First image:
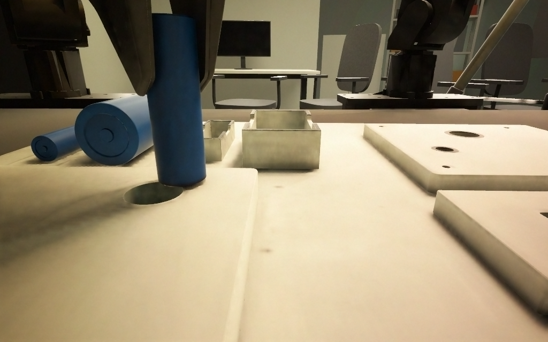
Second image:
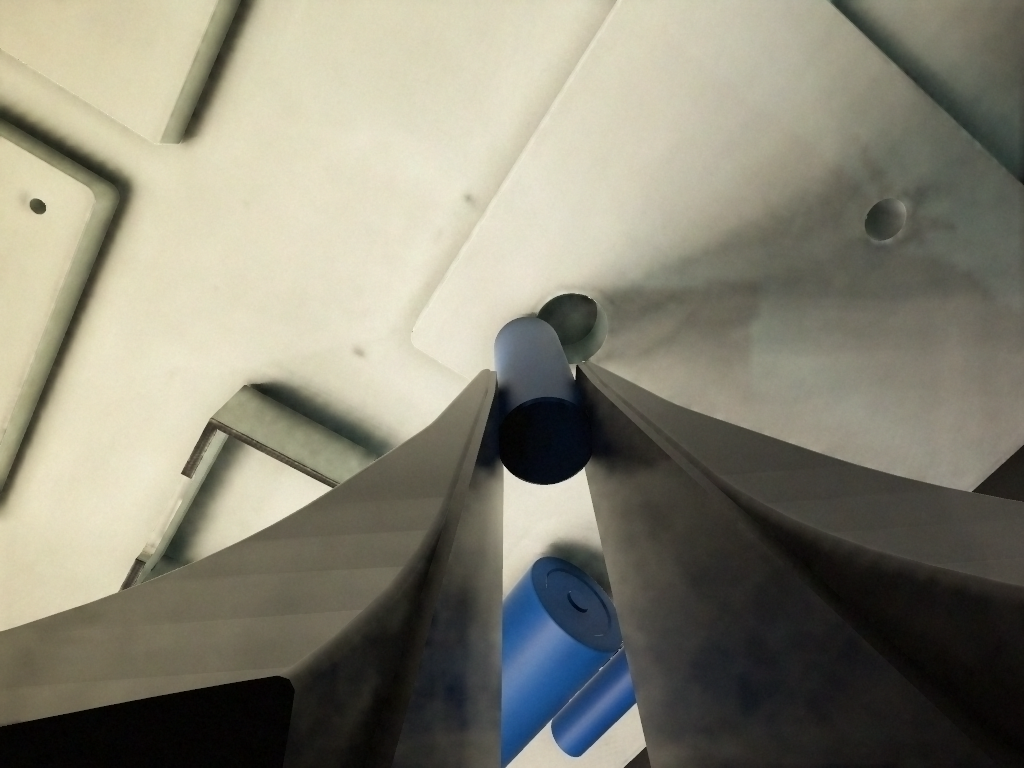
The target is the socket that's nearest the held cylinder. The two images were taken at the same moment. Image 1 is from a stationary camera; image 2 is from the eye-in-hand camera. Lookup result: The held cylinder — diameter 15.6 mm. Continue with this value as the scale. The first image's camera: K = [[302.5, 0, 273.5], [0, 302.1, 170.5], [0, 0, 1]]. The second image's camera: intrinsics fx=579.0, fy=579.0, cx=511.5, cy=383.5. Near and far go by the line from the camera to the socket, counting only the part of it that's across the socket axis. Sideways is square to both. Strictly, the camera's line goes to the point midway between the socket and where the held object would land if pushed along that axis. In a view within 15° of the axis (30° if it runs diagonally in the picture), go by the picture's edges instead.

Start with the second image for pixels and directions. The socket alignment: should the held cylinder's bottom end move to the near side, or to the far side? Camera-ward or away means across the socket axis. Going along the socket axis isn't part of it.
near side

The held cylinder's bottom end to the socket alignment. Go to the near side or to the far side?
near side

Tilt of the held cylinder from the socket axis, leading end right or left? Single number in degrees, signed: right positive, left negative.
-1

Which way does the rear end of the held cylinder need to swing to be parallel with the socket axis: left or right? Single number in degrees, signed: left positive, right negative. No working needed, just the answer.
1

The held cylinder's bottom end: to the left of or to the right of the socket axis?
left

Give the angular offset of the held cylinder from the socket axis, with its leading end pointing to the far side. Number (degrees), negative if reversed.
1
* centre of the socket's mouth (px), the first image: (154, 191)
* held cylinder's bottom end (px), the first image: (182, 178)
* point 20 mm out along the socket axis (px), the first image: (145, 128)
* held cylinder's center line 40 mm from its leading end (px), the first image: (170, 51)
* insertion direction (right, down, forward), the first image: [-0.01, 0.94, 0.34]
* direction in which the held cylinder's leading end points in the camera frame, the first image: [-0.01, 0.93, 0.36]
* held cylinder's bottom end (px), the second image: (526, 348)
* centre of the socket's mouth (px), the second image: (570, 329)
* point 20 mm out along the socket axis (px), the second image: (582, 358)
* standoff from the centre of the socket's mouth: 1.0 mm
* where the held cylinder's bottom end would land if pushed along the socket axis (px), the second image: (526, 346)
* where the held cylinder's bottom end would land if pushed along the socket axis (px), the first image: (183, 181)

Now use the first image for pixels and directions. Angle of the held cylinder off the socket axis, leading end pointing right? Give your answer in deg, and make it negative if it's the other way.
0
